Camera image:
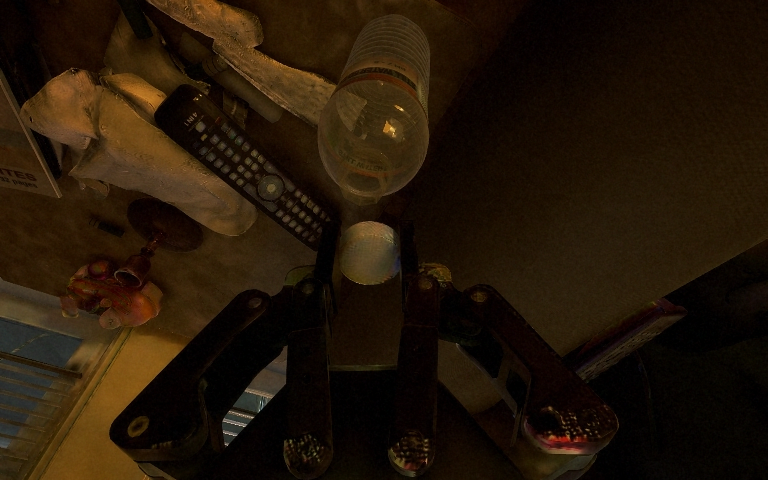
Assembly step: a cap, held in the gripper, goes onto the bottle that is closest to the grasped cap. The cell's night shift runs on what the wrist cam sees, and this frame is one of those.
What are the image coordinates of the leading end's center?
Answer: (370, 247)
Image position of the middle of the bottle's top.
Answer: (361, 188)
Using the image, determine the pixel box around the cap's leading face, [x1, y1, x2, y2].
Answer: [338, 221, 402, 271]
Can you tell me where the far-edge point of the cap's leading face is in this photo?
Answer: (365, 271)
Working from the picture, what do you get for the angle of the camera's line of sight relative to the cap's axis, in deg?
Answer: 37 deg
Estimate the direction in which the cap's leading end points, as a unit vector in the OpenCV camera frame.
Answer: [-0.01, -0.59, 0.81]
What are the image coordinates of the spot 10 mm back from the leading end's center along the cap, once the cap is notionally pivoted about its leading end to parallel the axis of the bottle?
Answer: (367, 263)
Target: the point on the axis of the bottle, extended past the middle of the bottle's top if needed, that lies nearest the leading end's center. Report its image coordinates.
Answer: (351, 234)
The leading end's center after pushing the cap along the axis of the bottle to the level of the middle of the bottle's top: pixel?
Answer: (378, 200)
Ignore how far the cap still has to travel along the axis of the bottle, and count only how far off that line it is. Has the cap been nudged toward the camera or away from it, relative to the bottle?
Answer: Away from it
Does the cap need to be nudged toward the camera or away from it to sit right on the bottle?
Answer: Toward it
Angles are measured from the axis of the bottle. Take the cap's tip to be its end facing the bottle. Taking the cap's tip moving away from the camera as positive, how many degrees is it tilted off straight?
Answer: 9°
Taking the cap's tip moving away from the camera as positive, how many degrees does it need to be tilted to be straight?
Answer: -9°
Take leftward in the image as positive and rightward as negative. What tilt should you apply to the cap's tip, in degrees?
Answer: -5°
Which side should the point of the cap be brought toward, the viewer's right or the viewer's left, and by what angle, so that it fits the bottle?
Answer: The viewer's right, 5°
